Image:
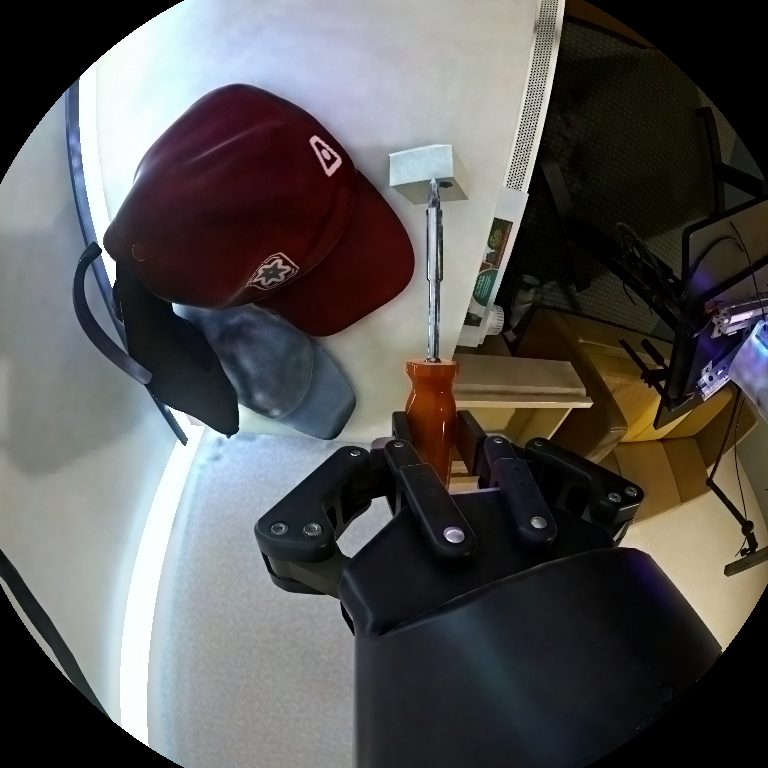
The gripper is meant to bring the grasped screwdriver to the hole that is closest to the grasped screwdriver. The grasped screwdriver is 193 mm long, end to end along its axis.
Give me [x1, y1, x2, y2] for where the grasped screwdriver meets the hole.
[380, 150, 480, 250]
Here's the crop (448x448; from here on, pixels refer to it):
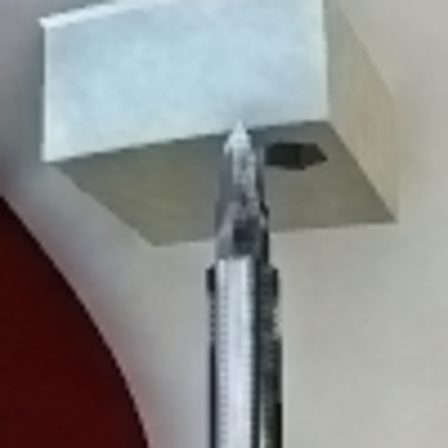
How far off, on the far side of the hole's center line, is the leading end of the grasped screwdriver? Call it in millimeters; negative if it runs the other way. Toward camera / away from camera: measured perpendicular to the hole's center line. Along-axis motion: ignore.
-17
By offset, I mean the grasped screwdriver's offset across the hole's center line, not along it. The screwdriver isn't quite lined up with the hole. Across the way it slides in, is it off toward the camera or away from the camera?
toward
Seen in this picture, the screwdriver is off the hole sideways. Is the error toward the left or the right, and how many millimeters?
Toward the left, 7 mm
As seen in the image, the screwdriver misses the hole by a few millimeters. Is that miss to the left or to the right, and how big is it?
To the left, 7 mm
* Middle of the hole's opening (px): (290, 155)
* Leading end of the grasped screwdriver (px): (239, 125)
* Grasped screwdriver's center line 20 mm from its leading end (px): (243, 260)
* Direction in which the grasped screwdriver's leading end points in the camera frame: [0.01, -0.98, -0.21]
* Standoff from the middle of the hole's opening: 4 mm
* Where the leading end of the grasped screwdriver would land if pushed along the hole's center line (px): (238, 102)
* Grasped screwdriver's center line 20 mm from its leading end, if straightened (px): (241, 260)
